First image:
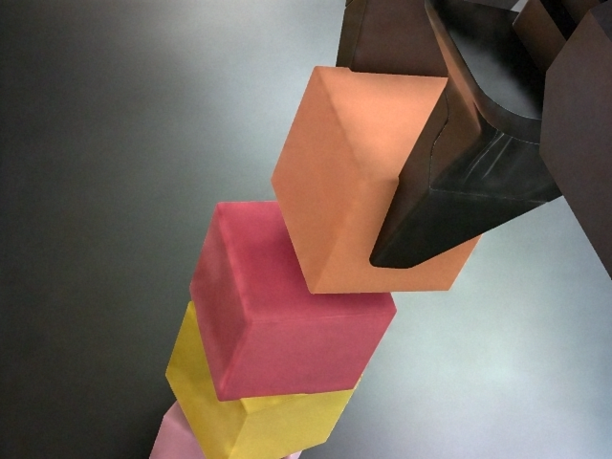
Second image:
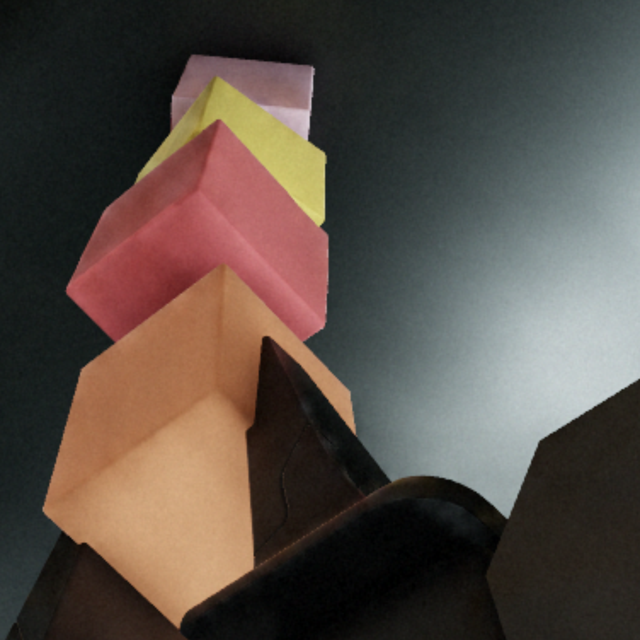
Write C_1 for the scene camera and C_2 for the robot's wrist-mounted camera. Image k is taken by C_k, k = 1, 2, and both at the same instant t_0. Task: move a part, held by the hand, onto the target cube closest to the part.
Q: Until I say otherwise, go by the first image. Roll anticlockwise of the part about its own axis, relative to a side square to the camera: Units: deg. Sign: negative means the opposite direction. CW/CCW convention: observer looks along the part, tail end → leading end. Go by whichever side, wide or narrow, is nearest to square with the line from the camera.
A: +36

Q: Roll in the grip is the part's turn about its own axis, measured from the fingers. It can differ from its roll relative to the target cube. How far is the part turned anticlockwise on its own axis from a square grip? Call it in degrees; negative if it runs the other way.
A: 0

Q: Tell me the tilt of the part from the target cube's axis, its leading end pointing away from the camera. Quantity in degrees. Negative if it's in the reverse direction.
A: -4

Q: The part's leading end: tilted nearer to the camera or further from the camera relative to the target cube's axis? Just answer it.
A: Nearer

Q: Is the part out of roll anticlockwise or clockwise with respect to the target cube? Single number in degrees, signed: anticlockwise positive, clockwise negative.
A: -1

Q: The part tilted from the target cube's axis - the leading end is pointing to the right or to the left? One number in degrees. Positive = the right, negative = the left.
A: 0

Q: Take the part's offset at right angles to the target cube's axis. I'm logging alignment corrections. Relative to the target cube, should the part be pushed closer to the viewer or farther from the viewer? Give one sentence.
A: It should be pushed closer to the viewer.

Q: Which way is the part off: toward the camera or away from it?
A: Away from the camera, 4.2 mm.

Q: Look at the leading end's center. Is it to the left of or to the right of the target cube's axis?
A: Right

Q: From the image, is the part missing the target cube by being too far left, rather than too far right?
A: No
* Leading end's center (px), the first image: (357, 235)
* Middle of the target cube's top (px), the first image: (306, 255)
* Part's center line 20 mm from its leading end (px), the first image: (387, 173)
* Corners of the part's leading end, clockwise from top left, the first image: (268, 179), (400, 182), (449, 292), (309, 295)
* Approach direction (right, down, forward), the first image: [-0.27, 0.63, 0.73]
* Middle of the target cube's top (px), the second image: (192, 309)
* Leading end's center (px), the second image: (214, 379)
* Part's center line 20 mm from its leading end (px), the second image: (209, 456)
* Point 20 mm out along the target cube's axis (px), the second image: (176, 375)
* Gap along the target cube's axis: 0.90 cm
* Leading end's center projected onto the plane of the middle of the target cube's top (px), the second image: (220, 349)
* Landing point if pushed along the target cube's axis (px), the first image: (346, 259)

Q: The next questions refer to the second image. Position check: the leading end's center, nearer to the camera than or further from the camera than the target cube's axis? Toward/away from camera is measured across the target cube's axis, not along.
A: Further

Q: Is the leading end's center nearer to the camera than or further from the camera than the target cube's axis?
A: Further

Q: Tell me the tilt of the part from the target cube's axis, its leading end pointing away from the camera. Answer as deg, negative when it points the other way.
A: +1

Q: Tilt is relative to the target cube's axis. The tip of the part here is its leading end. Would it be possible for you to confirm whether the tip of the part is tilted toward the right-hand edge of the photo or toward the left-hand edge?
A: It is tilted toward the left-hand edge.

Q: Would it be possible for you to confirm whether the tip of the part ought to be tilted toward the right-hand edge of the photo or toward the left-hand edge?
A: It ought to be tilted toward the right-hand edge.
